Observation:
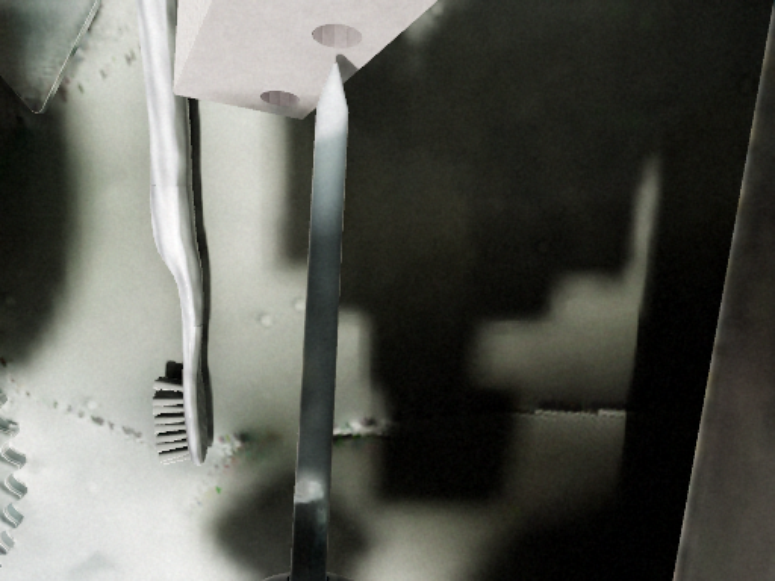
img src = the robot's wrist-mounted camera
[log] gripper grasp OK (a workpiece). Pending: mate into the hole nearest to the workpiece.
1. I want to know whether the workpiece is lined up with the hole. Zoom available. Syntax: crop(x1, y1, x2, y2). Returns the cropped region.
crop(200, 0, 450, 250)
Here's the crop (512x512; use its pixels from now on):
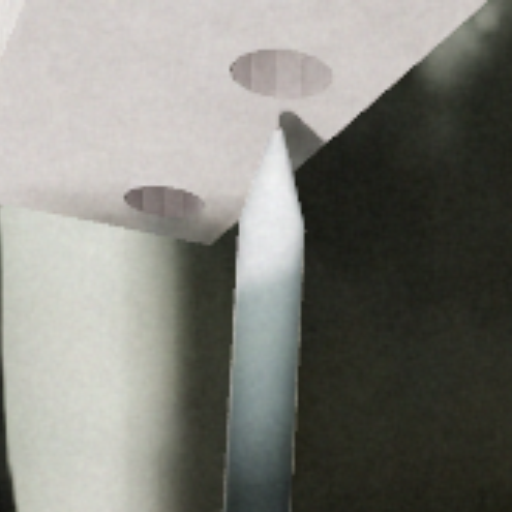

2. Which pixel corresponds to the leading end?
[276, 133]

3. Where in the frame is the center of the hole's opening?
[281, 74]

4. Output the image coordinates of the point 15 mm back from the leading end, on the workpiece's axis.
[268, 308]

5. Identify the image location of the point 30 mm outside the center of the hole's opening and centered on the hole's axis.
[266, 457]

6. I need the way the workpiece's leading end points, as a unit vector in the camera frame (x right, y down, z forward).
[0.03, -0.98, 0.18]

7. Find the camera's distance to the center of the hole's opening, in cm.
10.4 cm

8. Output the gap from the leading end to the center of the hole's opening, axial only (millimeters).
3

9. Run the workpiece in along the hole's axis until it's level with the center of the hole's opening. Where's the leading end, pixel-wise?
[278, 95]

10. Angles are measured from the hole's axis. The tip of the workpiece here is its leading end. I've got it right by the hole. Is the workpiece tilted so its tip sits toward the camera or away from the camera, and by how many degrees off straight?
Tip away from the camera, 7°

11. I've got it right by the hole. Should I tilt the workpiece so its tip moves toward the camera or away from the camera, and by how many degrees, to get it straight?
Tip toward the camera, 7°

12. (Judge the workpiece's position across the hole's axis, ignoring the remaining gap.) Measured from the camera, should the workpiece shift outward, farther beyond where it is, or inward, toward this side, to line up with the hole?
Inward

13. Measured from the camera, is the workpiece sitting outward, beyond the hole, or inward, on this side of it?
Outward

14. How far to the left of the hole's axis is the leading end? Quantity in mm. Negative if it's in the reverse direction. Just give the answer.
0
